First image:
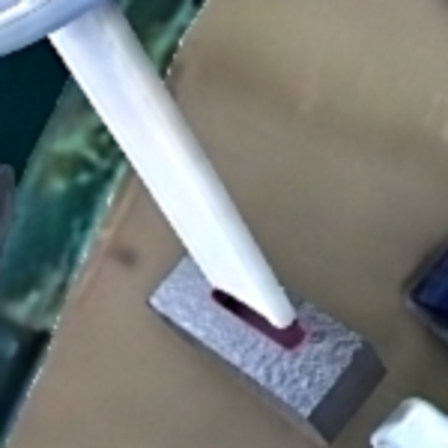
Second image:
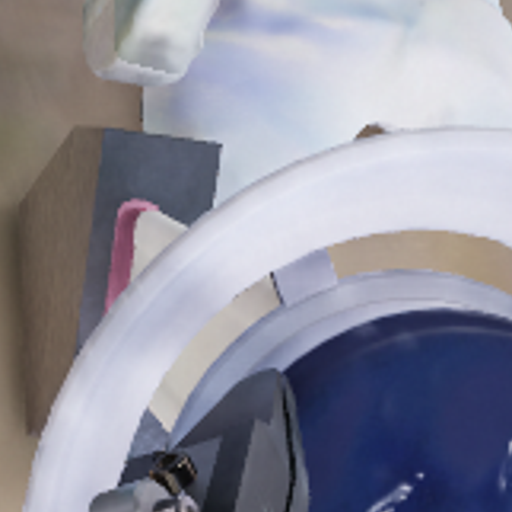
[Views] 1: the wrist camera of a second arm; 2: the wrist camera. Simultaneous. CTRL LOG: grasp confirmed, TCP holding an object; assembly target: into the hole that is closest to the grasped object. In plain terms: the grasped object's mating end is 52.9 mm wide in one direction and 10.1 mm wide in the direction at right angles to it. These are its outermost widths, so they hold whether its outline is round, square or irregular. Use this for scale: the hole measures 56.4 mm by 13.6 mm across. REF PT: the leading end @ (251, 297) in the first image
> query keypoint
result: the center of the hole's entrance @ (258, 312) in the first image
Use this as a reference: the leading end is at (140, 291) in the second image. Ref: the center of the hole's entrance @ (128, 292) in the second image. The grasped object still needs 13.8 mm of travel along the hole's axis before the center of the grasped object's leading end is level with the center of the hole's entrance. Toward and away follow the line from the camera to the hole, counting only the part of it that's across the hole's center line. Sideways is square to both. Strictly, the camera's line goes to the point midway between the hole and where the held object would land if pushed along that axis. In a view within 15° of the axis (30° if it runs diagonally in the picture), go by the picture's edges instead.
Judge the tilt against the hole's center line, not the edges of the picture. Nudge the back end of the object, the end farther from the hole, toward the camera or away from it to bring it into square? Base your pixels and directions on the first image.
Toward the camera
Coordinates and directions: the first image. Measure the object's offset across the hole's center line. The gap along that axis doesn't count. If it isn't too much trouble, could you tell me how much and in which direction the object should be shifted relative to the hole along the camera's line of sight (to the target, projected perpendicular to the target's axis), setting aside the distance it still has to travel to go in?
1.9 mm away from the camera
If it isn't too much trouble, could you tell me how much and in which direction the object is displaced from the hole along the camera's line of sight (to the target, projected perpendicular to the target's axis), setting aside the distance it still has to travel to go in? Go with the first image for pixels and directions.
1.9 mm toward the camera
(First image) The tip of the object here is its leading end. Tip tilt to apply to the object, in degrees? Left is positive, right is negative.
-4.6°
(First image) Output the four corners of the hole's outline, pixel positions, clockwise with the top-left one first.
(226, 274), (312, 329), (292, 353), (208, 296)
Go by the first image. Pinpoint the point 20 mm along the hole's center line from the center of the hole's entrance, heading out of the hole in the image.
(241, 290)
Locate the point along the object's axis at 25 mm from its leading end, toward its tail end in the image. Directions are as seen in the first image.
(230, 262)
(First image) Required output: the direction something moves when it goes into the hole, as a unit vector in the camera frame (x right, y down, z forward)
[0.40, 0.46, 0.79]
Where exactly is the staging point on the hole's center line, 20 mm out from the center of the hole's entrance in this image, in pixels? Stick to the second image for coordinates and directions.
(149, 301)
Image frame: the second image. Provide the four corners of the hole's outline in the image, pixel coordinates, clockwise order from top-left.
(120, 206), (158, 210), (136, 377), (98, 374)
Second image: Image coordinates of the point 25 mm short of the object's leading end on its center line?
(159, 308)
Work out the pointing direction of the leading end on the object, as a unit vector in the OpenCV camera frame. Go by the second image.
[-0.14, -0.18, 0.97]
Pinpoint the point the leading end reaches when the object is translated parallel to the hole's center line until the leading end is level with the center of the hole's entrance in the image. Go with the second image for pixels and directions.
(126, 285)
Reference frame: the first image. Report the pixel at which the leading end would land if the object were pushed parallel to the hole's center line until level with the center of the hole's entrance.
(263, 312)
